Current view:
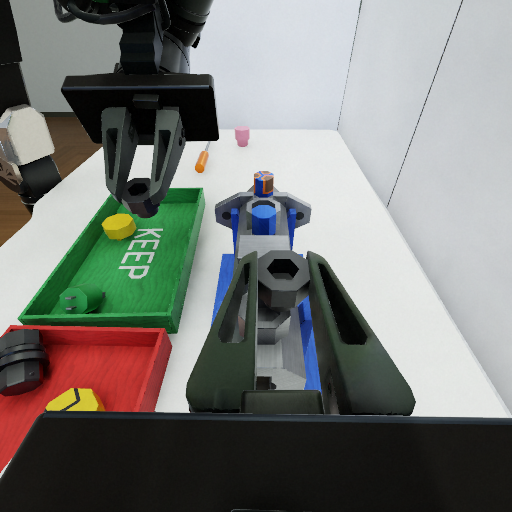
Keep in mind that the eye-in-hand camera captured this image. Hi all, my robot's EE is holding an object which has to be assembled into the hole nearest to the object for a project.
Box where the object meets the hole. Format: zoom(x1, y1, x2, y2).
zoom(210, 250, 350, 390)
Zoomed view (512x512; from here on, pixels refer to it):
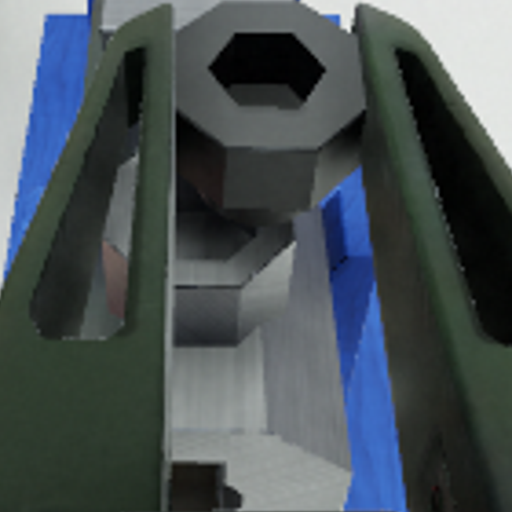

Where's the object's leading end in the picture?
(256, 175)

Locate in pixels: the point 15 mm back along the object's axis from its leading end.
(263, 102)

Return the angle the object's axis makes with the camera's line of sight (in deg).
38

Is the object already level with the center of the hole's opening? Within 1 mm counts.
No

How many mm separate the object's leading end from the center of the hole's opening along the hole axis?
5.0 mm

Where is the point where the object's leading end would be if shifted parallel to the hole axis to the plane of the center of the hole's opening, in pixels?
(255, 198)

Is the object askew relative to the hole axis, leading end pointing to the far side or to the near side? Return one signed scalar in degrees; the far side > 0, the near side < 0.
1

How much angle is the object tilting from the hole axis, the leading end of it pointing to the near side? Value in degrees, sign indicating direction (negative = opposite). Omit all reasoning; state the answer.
-1

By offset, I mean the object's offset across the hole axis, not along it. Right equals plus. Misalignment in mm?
7.8 mm

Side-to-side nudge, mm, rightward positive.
-7.8 mm
